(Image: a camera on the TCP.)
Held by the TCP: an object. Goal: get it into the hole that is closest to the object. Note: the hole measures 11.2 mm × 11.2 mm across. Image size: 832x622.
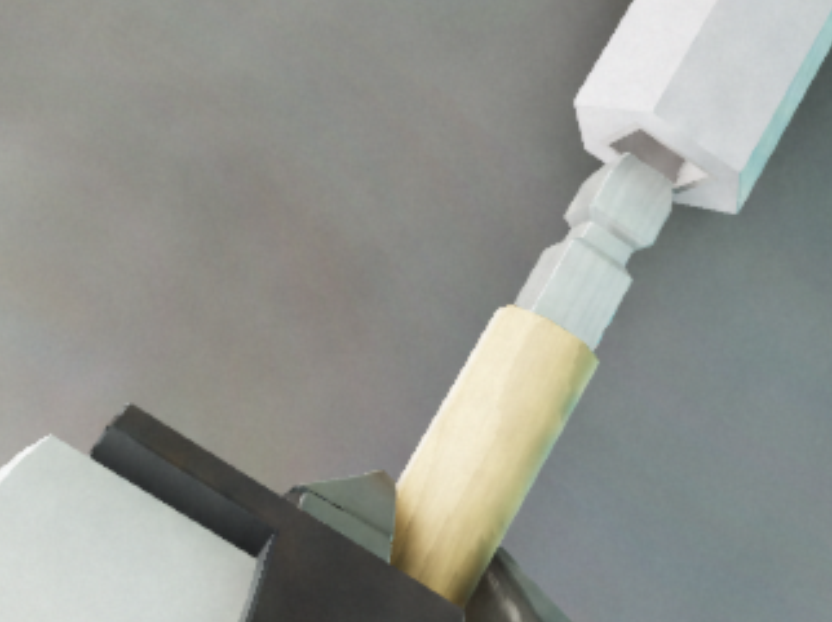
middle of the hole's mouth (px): (656, 159)
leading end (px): (639, 172)
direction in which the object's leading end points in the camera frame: [0.50, -0.84, 0.20]
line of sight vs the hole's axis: 68.7°
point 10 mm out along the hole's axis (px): (620, 222)
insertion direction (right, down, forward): [0.51, -0.85, 0.15]
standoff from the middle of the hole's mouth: 2 mm
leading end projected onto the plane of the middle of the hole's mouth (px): (644, 162)
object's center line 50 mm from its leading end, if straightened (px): (455, 492)

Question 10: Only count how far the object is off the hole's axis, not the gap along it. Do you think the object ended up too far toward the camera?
No

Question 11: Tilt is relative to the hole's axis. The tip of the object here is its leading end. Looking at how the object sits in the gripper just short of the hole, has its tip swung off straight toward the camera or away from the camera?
Its tip has swung 2.9° away from the camera.

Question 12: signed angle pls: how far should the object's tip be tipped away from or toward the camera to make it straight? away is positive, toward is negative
-2.9°

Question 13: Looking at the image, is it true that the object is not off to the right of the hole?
Yes
